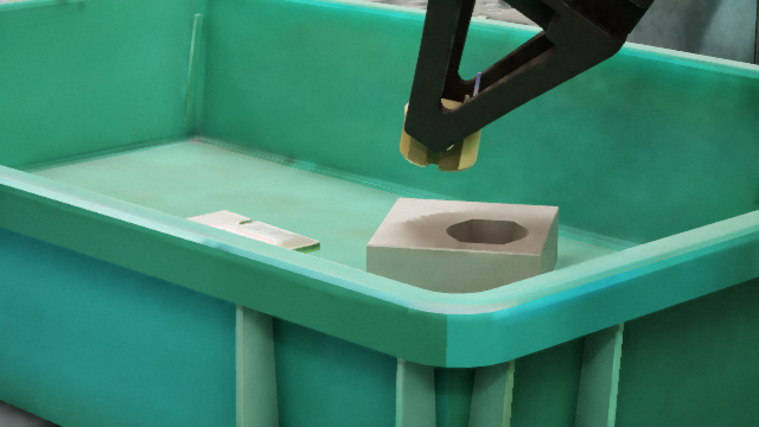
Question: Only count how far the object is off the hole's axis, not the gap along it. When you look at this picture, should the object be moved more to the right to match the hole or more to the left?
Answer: right
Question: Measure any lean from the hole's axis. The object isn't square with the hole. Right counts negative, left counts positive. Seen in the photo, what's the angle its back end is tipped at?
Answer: -8.7°
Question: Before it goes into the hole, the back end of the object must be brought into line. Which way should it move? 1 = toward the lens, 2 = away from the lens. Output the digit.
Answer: 2
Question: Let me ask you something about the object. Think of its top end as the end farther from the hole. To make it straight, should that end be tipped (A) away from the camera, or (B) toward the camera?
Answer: A
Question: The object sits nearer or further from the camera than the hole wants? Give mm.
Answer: Further, 4.1 mm.
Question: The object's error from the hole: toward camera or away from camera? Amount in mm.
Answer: Away from camera, 4.1 mm.
